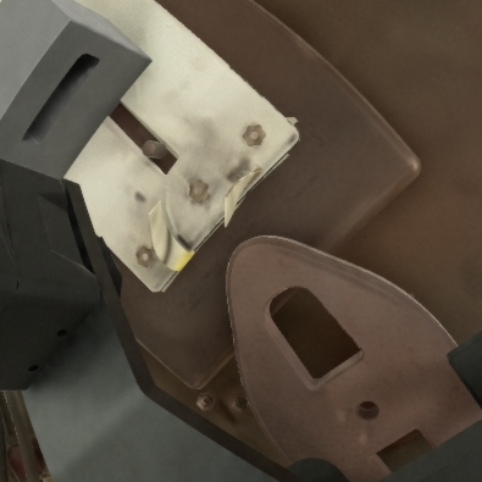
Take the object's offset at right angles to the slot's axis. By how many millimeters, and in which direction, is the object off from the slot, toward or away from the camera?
19 mm away from the camera
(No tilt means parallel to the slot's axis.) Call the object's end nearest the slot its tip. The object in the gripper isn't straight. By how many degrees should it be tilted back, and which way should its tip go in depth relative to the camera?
4°, tip away from the camera
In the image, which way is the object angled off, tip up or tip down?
Tip up
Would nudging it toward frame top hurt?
Yes
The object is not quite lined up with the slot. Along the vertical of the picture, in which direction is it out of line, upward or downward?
Upward
